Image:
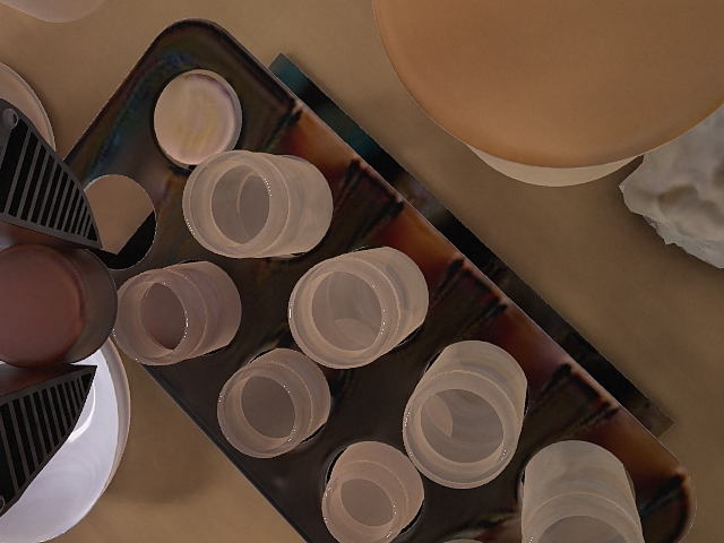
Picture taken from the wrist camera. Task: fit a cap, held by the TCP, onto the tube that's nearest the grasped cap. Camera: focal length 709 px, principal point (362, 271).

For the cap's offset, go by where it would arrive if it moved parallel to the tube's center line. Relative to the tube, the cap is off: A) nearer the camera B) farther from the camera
B

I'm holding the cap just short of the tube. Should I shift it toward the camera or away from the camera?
I should shift it toward the camera.

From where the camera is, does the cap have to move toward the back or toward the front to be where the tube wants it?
front

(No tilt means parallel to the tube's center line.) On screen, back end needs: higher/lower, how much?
Lower, 3.5°

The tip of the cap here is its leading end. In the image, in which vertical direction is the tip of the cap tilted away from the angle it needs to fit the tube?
Down

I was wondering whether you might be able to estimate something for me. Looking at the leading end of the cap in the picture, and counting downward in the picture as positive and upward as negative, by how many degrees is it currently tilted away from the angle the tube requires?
+3.5°

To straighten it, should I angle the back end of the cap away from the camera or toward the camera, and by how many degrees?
Away from the camera, 8.3 degrees

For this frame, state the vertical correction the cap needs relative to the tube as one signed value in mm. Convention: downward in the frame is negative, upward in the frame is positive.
-9 mm

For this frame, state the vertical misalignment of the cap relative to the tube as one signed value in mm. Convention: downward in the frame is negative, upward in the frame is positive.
+9 mm

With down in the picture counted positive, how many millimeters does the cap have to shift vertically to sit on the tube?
9 mm
